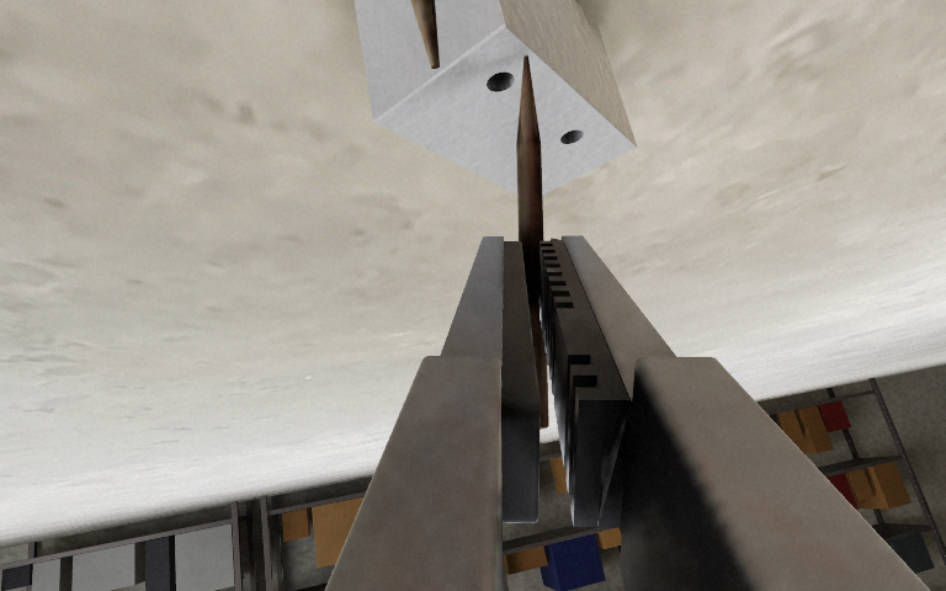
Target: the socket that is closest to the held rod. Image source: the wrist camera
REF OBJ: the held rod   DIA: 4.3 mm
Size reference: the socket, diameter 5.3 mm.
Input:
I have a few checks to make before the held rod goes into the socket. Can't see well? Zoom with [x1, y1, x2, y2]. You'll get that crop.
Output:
[420, 0, 710, 290]
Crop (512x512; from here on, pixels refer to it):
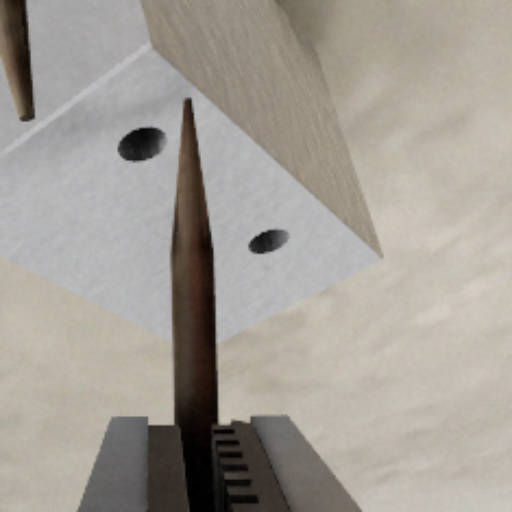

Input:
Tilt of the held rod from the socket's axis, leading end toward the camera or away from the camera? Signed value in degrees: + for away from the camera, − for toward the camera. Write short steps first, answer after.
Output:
If it were straight, the held rod would be seen about 51° from end-on
It's seen about 62° from end-on
Its tail end leans 62 - 51 = 11° away from the camera, so its leading end points toward the camera
Answer: -11

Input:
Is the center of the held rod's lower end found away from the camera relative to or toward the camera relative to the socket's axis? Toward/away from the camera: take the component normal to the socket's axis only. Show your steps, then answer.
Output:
Leading end at [187, 99], socket at [142, 144]
Gap along the axis ≈ 0.4 mm
Pushed straight in, it lands at [186, 96]
Its miss has a component of 32.1 px toward the camera
Scale that way ≈ 6.37 px/mm
Offset = 32.1 / 6.37 = 5.0 mm
Answer: Toward
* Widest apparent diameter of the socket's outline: 51 px
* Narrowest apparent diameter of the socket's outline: 32 px
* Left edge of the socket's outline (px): [118, 152]
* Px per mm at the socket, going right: 9.5
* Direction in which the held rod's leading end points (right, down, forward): [-0.02, -1.00, 0.08]
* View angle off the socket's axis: 52 degrees
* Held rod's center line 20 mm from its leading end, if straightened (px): [233, 269]
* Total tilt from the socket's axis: 17 degrees
